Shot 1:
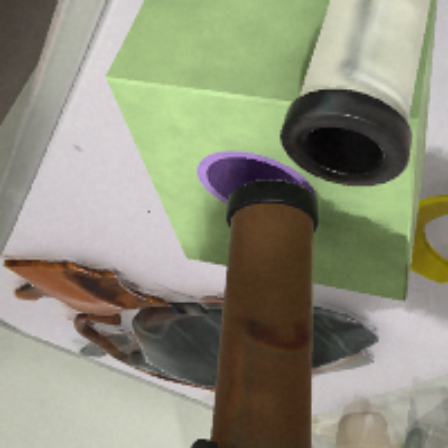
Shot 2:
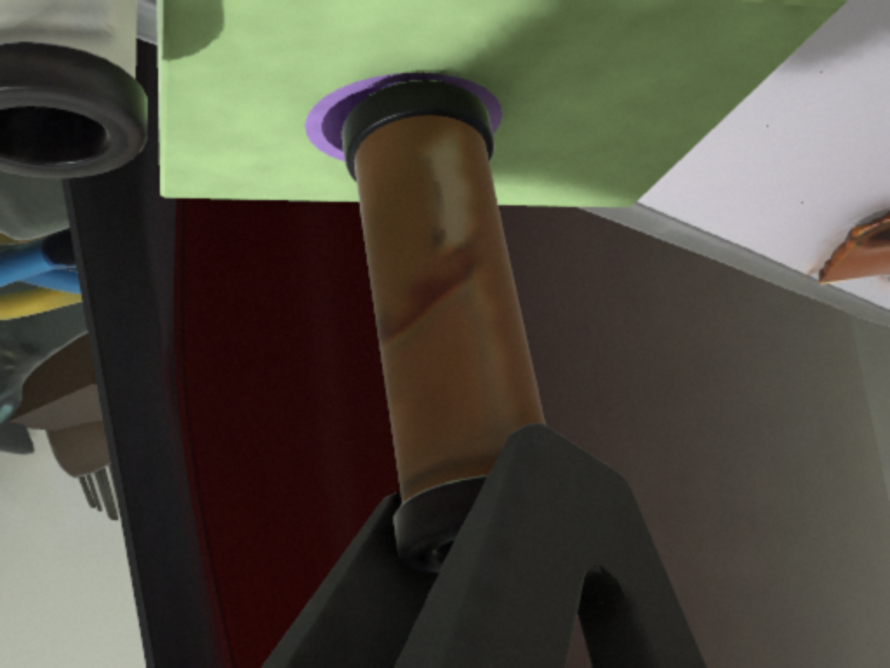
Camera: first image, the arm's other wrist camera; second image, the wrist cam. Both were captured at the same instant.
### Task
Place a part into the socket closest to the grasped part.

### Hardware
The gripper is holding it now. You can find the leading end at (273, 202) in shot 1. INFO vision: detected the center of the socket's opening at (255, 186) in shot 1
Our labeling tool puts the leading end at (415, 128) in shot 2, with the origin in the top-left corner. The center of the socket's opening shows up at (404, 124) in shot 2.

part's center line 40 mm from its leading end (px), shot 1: (261, 417)
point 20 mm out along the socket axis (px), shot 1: (228, 277)
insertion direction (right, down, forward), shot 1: [0.25, -0.74, 0.63]
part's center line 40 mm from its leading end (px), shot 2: (456, 424)
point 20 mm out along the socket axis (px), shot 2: (417, 270)
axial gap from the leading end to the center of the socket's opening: 2.9 mm
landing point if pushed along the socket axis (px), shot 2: (414, 107)
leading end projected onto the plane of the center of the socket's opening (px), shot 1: (276, 190)

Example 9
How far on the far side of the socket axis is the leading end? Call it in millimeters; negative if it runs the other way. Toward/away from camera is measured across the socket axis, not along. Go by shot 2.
-4.3

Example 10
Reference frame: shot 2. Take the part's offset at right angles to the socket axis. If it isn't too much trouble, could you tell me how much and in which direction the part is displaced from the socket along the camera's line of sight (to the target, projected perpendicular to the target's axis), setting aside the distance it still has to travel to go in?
4.3 mm toward the camera

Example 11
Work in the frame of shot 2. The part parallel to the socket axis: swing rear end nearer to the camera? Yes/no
no

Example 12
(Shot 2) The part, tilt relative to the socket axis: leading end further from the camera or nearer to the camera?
further

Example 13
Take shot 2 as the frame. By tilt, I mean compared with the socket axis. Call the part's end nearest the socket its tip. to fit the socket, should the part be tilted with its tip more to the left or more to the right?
right

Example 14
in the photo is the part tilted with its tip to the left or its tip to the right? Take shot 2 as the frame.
left

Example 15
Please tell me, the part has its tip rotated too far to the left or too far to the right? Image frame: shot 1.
Too far to the left.

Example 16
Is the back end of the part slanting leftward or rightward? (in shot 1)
It slants rightward.
